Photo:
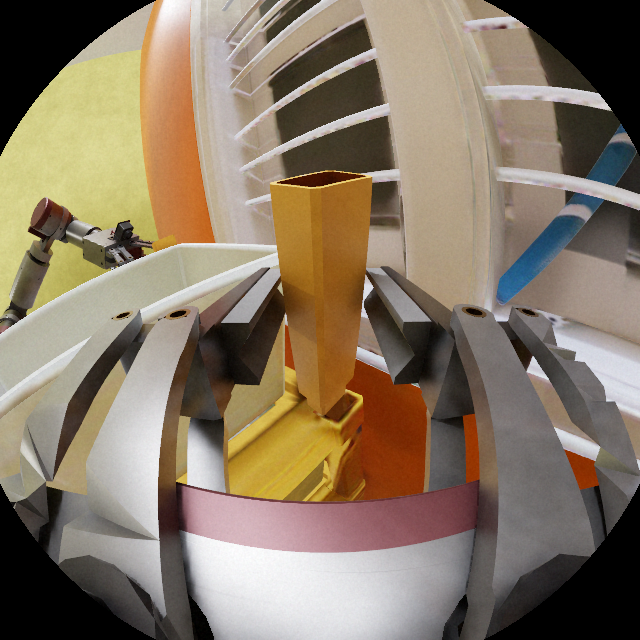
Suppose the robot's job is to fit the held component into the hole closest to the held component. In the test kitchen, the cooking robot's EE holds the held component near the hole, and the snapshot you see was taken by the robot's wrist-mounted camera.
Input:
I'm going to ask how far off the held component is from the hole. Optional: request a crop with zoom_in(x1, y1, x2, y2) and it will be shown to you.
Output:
zoom_in(170, 260, 430, 520)
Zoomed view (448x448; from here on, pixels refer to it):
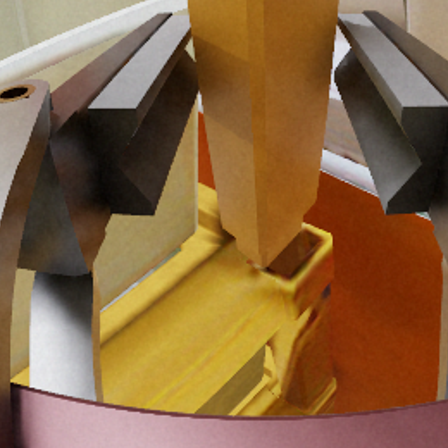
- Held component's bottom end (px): [270, 236]
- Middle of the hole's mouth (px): [289, 249]
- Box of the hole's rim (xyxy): [255, 225, 322, 276]
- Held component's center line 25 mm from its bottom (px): [269, 203]
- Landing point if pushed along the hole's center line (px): [274, 262]
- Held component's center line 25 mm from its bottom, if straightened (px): [261, 190]
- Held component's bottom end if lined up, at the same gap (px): [285, 223]
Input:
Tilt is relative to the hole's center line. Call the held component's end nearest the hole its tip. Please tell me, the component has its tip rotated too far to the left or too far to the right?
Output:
Too far to the left.
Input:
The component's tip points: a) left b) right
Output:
a
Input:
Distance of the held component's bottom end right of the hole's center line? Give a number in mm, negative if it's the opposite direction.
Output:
-7.4
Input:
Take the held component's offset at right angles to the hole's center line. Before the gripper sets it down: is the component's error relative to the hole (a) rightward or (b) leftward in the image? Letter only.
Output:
b
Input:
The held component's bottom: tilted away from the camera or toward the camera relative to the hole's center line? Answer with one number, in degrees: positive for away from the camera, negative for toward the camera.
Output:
16
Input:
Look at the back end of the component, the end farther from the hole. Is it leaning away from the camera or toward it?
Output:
Toward it
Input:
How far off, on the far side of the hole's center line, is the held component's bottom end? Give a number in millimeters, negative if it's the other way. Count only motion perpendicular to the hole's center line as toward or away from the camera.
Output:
-6.5
